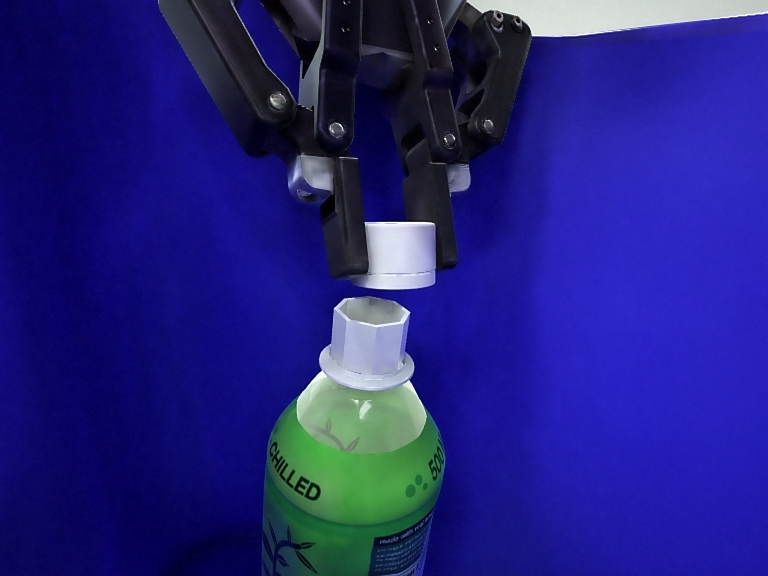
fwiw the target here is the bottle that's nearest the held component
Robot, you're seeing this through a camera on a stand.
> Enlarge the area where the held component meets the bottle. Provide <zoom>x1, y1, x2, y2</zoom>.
<zoom>270, 180, 460, 370</zoom>
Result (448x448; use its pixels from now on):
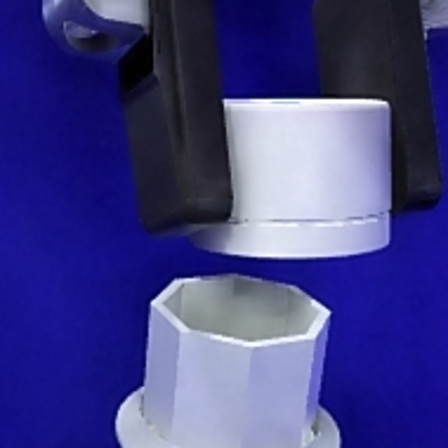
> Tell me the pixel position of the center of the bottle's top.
[242, 307]
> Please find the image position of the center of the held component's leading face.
[289, 241]
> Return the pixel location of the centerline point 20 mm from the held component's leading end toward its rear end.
[289, 106]
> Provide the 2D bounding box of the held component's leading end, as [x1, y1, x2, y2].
[189, 227, 389, 258]
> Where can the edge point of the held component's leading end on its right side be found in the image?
[389, 241]
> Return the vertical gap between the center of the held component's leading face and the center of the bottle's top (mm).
5 mm
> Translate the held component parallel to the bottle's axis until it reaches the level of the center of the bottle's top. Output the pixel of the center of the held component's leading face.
[285, 274]
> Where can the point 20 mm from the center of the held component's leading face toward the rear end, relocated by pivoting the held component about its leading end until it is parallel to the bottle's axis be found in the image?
[305, 110]
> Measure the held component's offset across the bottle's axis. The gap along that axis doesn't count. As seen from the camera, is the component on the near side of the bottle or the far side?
far
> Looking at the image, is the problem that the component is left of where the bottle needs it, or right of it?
It's right of it.
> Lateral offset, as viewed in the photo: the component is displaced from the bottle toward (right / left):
Right
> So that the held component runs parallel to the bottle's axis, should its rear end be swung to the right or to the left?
Right
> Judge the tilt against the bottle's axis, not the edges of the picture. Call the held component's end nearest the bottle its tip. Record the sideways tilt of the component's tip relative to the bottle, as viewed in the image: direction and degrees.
Right, 7°
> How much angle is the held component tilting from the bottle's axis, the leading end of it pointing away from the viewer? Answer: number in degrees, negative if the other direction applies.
-10
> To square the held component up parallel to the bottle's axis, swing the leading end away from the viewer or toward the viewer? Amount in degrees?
Away, 10°
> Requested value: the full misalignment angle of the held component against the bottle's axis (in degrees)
12°
